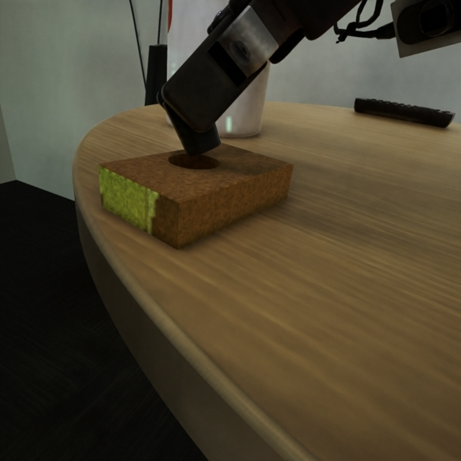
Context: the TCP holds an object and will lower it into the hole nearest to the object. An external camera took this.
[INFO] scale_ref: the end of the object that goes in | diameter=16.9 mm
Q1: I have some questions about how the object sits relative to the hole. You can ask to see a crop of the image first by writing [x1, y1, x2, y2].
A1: [140, 70, 280, 210]
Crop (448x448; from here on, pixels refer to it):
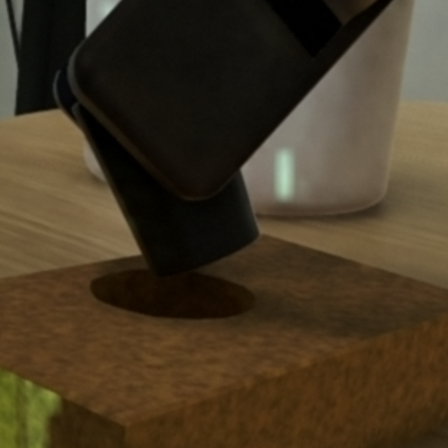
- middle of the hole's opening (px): (174, 292)
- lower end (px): (207, 256)
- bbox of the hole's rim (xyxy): [89, 269, 258, 319]
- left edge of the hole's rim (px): (88, 285)
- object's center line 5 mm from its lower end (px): (193, 220)
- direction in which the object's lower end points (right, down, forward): [0.35, 0.85, 0.39]
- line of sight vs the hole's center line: 74 degrees
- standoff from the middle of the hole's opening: 5.3 mm
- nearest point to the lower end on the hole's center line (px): (176, 254)
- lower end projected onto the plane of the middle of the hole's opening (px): (204, 295)
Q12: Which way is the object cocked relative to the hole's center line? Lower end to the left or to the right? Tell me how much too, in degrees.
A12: right, 26 degrees
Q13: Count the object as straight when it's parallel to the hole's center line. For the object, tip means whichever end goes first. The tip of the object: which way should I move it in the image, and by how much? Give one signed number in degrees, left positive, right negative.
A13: 26°
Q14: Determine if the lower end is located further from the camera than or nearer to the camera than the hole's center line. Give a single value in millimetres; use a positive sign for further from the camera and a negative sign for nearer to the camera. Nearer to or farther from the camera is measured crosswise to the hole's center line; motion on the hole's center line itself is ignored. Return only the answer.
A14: +0.2
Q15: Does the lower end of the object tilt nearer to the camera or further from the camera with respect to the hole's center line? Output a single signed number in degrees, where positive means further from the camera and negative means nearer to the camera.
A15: -6
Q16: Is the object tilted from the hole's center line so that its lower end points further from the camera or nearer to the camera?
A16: nearer
